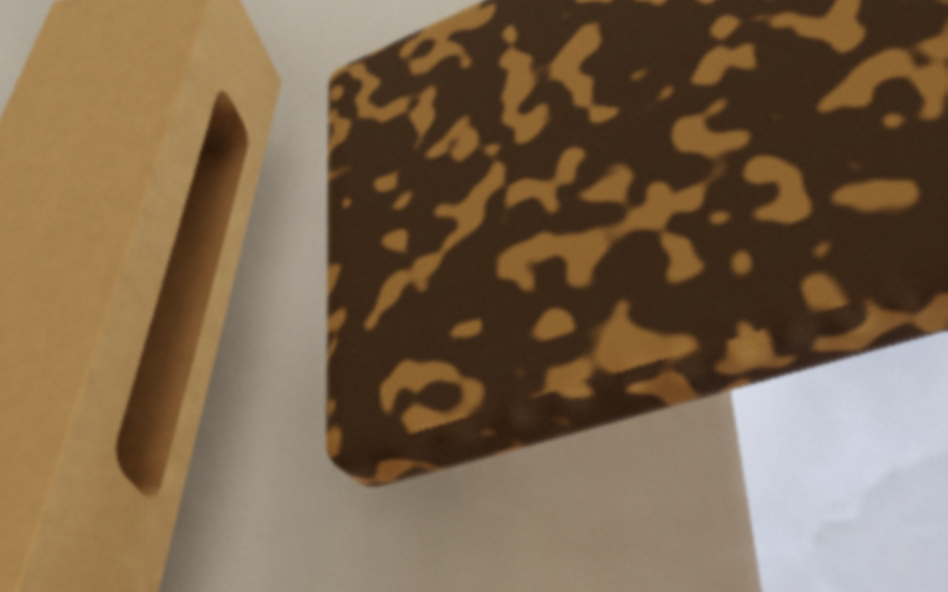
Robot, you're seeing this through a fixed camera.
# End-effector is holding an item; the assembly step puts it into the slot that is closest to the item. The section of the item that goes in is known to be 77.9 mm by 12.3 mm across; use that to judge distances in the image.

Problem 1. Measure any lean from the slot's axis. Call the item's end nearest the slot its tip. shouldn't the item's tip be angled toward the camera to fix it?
yes

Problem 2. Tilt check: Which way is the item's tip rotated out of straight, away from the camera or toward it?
The tip is rotated 4° away from the camera.
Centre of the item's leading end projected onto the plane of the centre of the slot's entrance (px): (188, 279)

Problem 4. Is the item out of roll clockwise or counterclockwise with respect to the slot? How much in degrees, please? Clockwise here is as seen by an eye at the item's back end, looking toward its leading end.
Counterclockwise, 4 degrees
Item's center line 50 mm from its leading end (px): (654, 136)

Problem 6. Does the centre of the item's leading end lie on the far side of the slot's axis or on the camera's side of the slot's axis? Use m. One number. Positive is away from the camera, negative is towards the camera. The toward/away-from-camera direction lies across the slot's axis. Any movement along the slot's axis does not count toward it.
-0.0013
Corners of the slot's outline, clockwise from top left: (220, 81), (250, 135), (155, 508), (110, 460)
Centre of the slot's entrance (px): (191, 272)
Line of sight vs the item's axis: 66 degrees
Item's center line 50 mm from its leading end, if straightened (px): (675, 211)
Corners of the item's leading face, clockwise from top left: (322, 71), (353, 111), (358, 494), (316, 461)
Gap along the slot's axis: 0.0263 m
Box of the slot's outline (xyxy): [110, 81, 250, 508]
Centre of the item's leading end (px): (338, 259)
